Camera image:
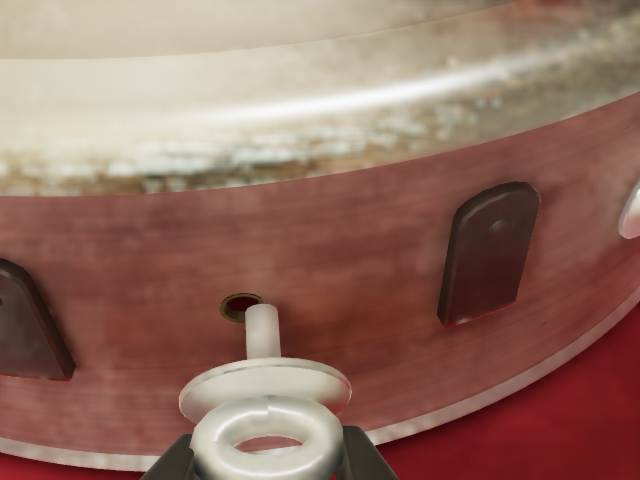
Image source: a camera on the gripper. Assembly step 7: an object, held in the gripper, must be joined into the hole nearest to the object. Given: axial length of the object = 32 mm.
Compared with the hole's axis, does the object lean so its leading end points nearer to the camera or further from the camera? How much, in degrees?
nearer, 8°
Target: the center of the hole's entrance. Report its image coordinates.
[243, 309]
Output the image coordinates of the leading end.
[261, 311]
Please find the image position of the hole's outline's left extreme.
[224, 310]
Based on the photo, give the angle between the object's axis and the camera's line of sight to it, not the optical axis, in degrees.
60°
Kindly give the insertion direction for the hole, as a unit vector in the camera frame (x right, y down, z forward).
[-0.12, -0.72, 0.68]
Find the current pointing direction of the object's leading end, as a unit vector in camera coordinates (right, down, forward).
[-0.10, -0.81, 0.58]
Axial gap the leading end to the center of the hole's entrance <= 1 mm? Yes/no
yes
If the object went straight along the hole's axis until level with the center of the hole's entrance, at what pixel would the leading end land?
[261, 309]
